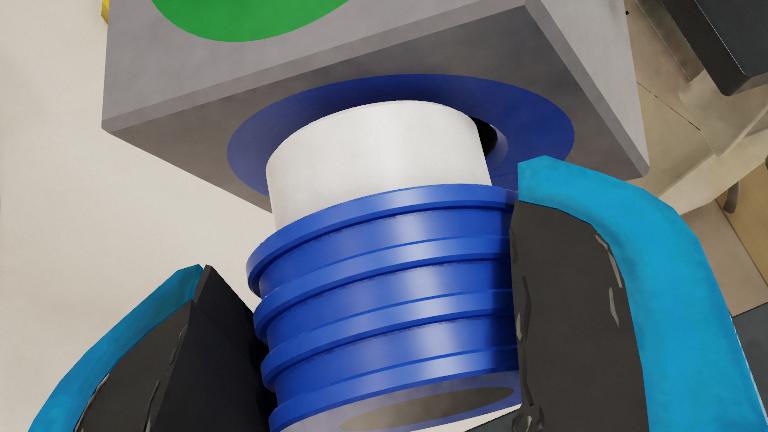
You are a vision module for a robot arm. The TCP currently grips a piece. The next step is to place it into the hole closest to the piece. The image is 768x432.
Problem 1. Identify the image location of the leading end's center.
[371, 151]

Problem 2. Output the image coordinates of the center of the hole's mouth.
[400, 156]

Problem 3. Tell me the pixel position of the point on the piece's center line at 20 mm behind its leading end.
[398, 277]

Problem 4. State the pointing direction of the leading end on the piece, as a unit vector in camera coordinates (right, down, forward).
[-0.20, -0.92, 0.35]

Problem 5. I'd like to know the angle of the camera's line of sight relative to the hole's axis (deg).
67

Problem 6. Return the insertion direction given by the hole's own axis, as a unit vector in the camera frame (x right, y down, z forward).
[-0.05, -0.94, 0.33]

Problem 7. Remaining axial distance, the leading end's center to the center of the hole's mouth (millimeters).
5.9 mm

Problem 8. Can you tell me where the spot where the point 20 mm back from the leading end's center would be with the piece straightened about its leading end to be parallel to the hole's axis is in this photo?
[377, 280]

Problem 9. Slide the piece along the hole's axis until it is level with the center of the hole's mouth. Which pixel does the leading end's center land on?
[369, 115]

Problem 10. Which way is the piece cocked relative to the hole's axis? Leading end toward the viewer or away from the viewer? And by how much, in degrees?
1 degree away

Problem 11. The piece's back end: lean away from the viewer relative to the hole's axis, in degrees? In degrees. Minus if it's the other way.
-1

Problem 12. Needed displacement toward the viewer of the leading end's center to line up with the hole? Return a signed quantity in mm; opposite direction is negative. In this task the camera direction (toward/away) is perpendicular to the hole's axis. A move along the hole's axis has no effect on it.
-16.5

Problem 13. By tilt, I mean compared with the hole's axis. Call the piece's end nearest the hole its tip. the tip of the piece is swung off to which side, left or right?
left

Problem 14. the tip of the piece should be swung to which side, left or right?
right

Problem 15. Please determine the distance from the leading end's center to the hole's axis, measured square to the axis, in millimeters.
17.1
